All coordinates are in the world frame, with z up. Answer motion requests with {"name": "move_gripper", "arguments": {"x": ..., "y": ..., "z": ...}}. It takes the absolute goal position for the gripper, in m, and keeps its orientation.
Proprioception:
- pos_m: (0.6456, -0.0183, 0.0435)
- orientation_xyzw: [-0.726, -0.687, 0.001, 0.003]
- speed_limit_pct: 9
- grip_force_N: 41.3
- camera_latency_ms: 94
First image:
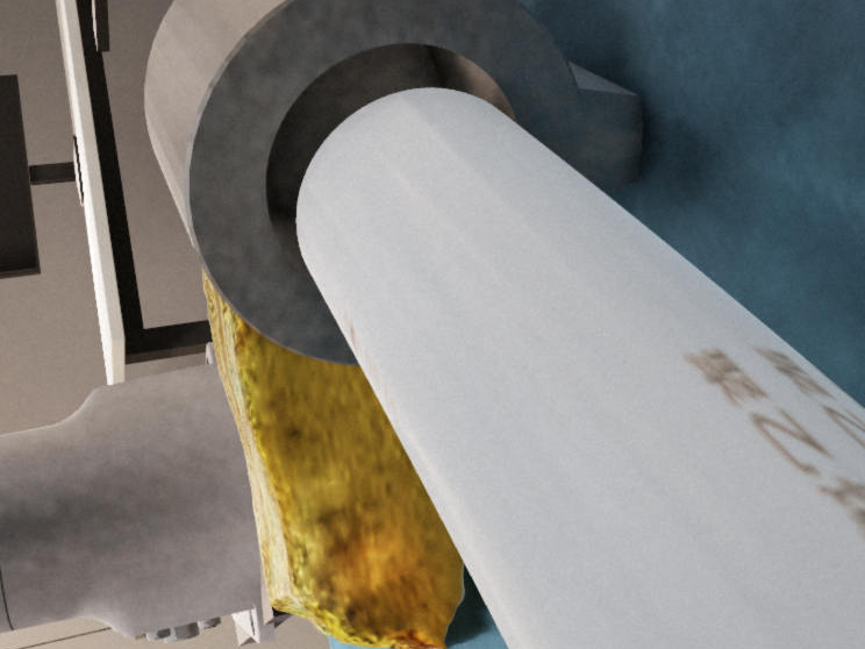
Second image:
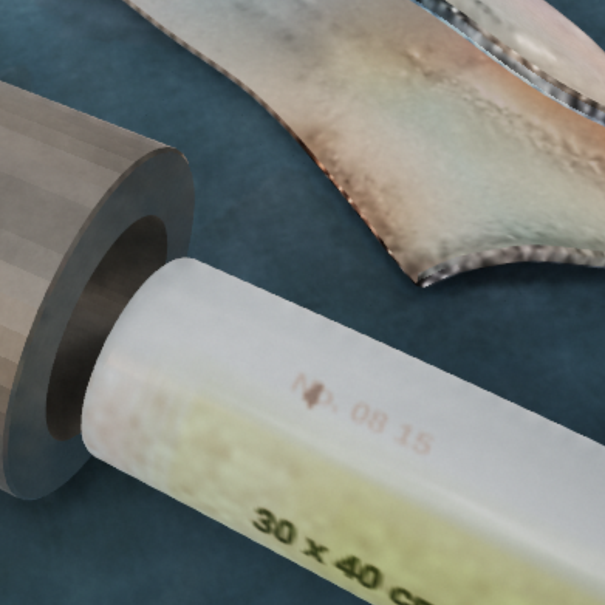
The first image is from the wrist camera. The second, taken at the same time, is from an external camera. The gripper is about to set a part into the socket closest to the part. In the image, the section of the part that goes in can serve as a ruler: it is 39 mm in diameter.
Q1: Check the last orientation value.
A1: [-0.726, -0.687, 0.001, 0.003]
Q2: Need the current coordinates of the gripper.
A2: (0.6456, -0.0183, 0.0435)
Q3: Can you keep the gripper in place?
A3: {"name": "move_gripper", "arguments": {"x": 0.6456, "y": -0.0183, "z": 0.0435}}
